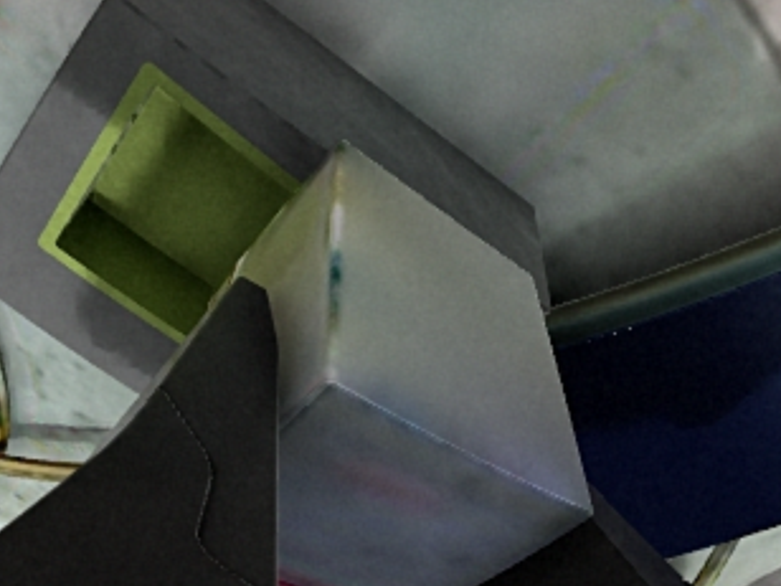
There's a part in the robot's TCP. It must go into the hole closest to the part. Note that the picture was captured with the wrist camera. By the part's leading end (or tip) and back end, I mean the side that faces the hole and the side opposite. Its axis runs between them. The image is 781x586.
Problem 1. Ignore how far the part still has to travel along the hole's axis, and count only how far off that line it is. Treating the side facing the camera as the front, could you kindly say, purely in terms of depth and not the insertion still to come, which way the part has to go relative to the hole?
Toward the back
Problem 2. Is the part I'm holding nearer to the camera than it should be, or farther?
It's nearer than it should be.
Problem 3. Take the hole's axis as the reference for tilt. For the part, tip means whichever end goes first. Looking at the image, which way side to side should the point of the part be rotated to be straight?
Right
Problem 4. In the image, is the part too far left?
No
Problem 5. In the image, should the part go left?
Yes
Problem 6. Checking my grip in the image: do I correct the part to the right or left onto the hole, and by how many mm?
Left, 26.5 mm
